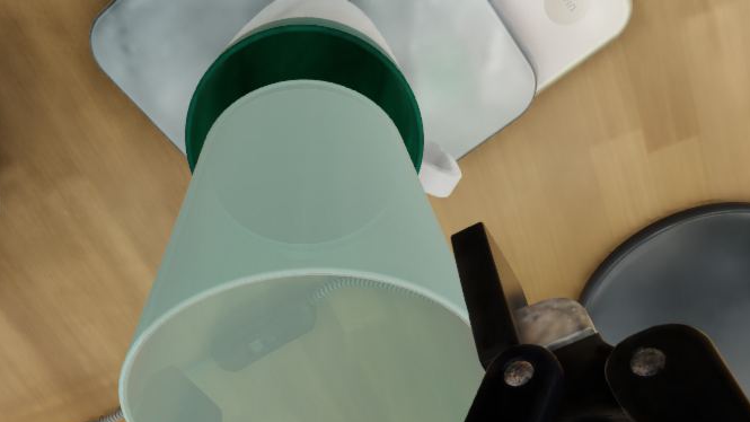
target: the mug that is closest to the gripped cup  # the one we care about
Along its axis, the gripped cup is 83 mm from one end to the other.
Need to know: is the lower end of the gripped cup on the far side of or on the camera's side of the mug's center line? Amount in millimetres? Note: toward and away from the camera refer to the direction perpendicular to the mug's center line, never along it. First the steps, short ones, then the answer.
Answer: Leading end at (304, 168), mug at (304, 148)
Gap along the axis ≈ 16.9 mm
Pushed straight in, it lands at (306, 147)
Its miss has a component of 0.5 px towards the camera
Scale that way ≈ 3.03 px/mm
Offset = 0.5 / 3.03 = 0.2 mm
So: 0.2 mm to the camera's side
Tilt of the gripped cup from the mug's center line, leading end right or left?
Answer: Left
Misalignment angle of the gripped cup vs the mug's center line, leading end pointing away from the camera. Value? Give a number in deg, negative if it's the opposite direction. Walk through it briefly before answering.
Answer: Leading end at (304, 168)
50 mm back along its center line: (308, 291)
If it were straight, that would be at (296, 251)
The difference has a component of 42.1 px away from the camera
At about 3.72 px/mm, that's 42.1 / 3.72 = 11.3 mm
Its tail end leans asin(11.3 / 50) = 13° that way, so its leading end points towards the camera
So: -13
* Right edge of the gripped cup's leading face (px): (403, 174)
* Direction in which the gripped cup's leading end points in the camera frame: [-0.06, -0.67, 0.74]
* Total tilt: 14°
